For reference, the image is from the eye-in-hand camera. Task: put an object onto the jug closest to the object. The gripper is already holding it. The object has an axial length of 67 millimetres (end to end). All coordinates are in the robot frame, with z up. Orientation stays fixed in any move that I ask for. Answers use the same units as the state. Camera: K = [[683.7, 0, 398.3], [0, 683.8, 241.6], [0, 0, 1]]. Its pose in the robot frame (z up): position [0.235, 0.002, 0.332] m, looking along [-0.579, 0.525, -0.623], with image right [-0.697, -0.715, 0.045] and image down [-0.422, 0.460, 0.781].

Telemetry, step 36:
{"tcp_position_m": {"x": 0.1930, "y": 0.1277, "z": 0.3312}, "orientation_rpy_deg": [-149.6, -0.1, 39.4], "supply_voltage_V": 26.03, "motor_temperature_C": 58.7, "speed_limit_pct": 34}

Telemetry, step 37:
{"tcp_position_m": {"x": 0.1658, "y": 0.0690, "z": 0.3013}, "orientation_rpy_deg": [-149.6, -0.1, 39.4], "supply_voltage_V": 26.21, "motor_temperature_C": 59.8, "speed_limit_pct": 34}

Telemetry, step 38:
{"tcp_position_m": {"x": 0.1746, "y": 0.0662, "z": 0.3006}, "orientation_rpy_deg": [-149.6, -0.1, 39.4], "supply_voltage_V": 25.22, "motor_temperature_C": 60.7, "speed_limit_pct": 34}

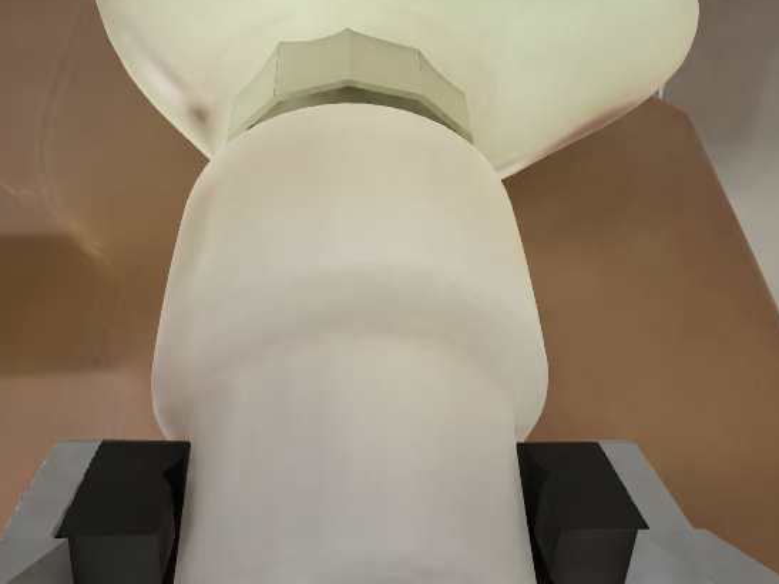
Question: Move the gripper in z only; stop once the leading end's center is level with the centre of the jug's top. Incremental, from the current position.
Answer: {"x": 0.0000, "y": 0.0000, "z": -0.0176}
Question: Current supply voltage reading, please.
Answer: 25.22 V
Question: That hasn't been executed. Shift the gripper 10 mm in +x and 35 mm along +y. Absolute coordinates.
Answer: {"x": 0.1846, "y": 0.1012, "z": 0.3006}
